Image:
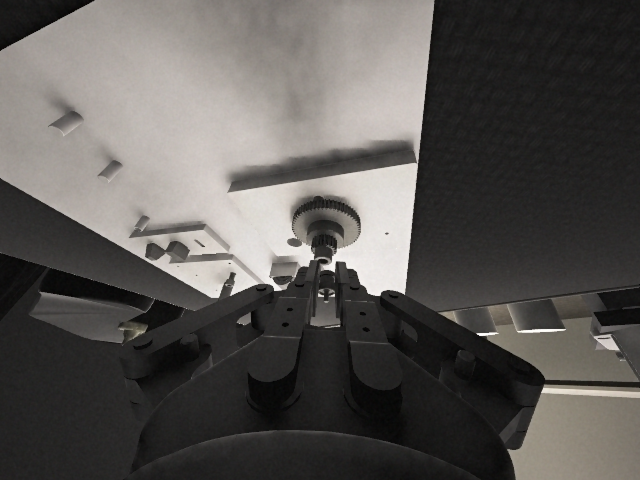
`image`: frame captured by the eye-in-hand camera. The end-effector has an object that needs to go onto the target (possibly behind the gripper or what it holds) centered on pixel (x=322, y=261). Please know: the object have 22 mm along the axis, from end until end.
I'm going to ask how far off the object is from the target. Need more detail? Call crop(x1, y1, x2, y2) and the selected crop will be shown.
crop(280, 220, 380, 320)
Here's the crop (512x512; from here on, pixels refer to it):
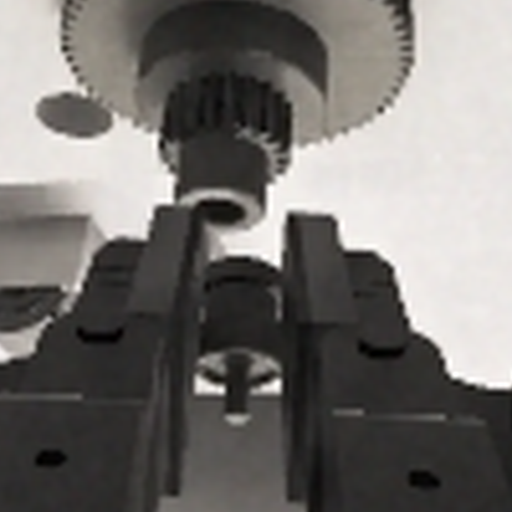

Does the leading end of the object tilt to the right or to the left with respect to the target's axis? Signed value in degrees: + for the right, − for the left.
-1

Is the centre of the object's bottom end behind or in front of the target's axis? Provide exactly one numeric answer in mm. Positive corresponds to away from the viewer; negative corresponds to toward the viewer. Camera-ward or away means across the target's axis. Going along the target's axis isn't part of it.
-9.5
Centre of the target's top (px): (218, 212)
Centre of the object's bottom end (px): (242, 279)
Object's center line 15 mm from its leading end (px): (237, 373)
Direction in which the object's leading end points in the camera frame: [0.07, -0.77, 0.63]
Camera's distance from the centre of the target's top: 18.4 cm
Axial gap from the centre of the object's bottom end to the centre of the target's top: 16.1 mm
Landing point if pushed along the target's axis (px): (249, 185)
